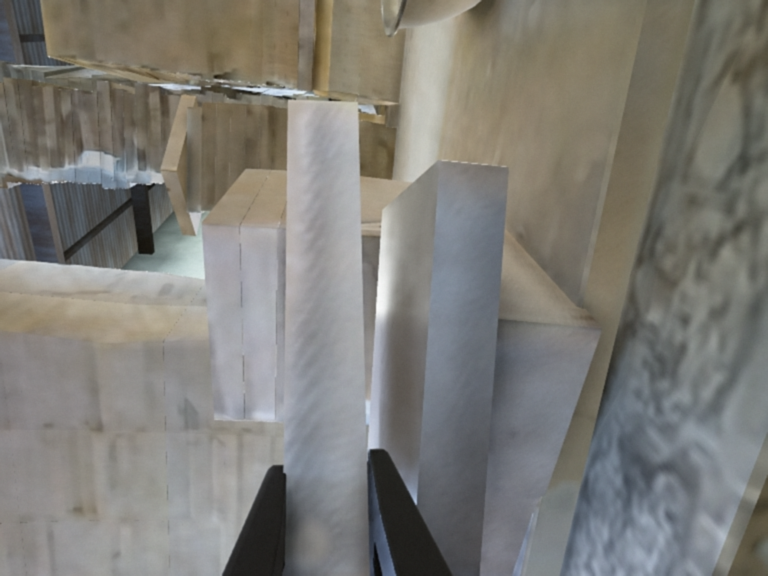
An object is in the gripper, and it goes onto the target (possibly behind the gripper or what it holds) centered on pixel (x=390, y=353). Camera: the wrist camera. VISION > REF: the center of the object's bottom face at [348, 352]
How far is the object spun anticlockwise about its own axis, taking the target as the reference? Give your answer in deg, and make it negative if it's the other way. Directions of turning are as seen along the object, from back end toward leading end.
15

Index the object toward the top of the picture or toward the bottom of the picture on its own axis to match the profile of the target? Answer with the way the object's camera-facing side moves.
down

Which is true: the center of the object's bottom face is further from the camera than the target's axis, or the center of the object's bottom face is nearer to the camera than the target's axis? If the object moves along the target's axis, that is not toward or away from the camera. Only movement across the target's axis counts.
nearer

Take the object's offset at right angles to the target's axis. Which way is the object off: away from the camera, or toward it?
toward

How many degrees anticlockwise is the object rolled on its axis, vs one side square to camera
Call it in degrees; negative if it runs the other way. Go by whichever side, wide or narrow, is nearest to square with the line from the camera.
6
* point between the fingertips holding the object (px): [327, 474]
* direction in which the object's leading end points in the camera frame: [0.99, 0.00, 0.13]
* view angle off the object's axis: 87°
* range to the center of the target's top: 15.4 cm
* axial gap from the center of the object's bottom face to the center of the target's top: 13.5 mm
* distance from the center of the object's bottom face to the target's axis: 8.7 mm
